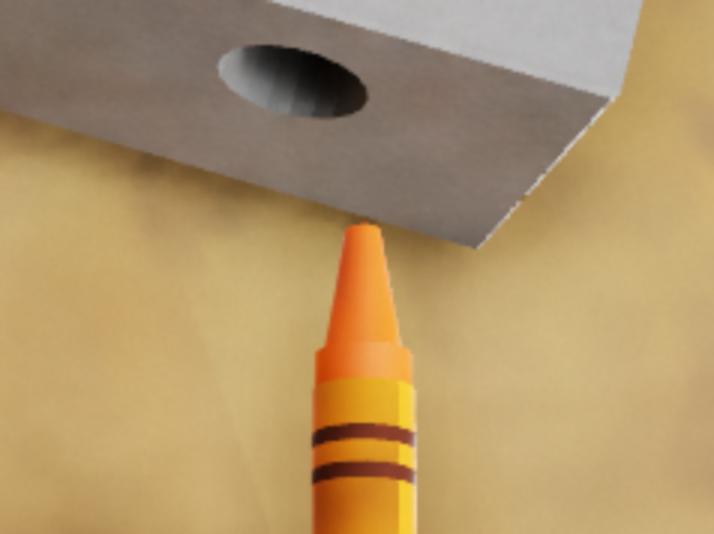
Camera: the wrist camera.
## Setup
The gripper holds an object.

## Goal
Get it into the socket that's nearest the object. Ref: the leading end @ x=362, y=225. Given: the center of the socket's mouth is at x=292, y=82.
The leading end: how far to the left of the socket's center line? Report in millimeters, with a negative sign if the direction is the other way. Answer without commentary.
-9
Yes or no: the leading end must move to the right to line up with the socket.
no
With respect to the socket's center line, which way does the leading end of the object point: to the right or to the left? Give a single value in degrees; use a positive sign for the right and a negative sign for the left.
-14.2
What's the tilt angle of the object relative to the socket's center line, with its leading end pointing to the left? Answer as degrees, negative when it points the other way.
14.2
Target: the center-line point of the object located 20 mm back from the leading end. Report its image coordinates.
x=363, y=463
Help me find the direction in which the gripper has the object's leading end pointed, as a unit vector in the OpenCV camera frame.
[0.06, -0.96, 0.26]
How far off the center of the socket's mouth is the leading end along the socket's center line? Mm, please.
12 mm
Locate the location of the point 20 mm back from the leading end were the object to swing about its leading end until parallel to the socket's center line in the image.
x=300, y=452
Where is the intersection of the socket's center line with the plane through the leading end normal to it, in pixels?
x=257, y=205
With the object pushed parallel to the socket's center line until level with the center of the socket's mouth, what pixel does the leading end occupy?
x=396, y=100
